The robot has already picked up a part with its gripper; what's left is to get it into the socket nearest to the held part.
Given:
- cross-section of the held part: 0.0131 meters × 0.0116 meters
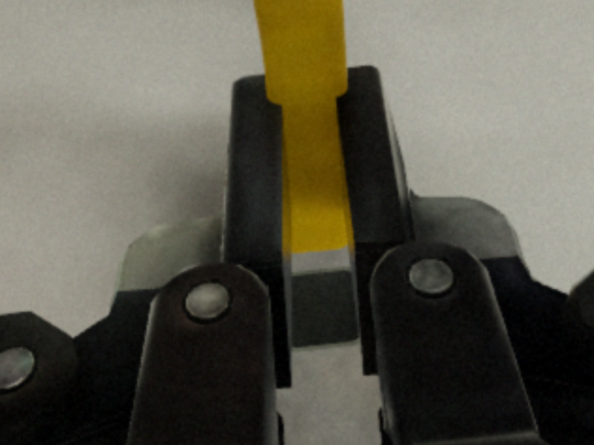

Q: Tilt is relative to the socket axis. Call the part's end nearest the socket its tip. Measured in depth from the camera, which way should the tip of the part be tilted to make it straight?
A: Toward the camera
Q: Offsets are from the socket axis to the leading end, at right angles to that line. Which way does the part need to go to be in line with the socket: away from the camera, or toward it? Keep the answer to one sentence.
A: It needs to go away from the camera.
